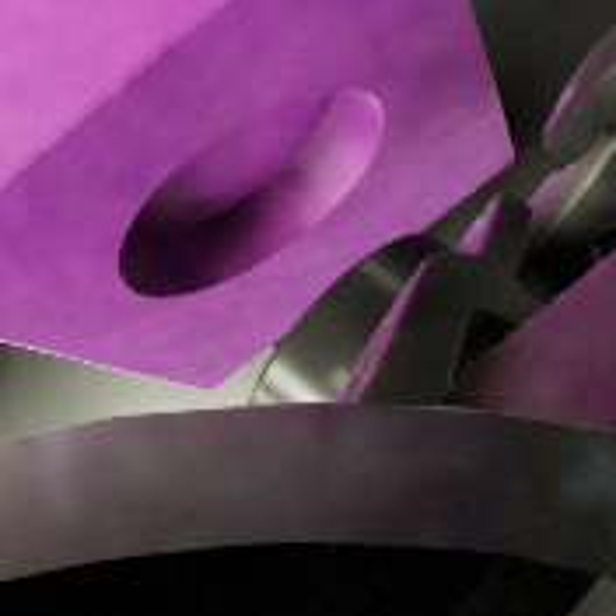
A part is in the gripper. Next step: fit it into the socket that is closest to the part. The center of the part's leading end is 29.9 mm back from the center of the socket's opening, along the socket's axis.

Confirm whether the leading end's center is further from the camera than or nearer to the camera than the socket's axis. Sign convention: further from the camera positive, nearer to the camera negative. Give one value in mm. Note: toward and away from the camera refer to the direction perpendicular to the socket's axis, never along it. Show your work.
Leading end at x=346, y=350, socket at x=255, y=199
Gap along the axis ≈ 29.9 mm
Pushed straight in, it lands at x=248, y=210
Its miss has a component of 4.6 px further from the camera
Scale that way ≈ 2.45 px/mm
Offset = 4.6 / 2.45 = 1.9 mm
Final answer: +1.9
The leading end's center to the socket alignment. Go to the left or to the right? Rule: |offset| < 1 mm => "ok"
right
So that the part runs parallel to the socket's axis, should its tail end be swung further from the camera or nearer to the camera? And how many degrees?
further, 7°
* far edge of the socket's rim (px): x=287, y=246
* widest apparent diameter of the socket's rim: 312 px
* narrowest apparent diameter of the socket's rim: 130 px
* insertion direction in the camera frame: [-0.55, -0.77, 0.31]
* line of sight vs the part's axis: 69°
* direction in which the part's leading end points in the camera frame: [-0.70, -0.59, 0.41]
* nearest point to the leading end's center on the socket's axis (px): x=355, y=340
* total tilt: 15°
